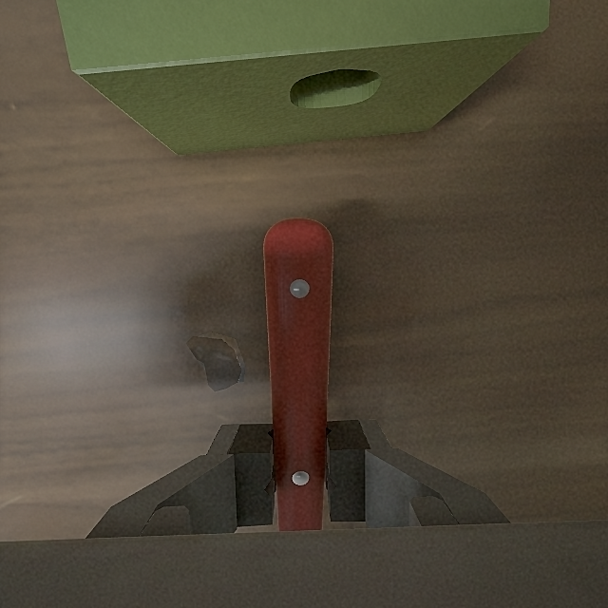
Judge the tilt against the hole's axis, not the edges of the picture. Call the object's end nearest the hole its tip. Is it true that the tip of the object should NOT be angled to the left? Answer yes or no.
no
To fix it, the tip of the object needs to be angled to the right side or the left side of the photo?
It needs to be angled to the left side.
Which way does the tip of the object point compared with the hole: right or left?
Right
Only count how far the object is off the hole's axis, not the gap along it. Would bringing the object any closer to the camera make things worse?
Yes
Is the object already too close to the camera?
Yes
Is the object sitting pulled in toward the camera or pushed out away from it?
Pulled in toward the camera, 1.3 mm.
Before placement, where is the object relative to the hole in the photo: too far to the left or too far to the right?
It's too far to the left.
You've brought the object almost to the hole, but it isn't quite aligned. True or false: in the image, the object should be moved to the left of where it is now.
False
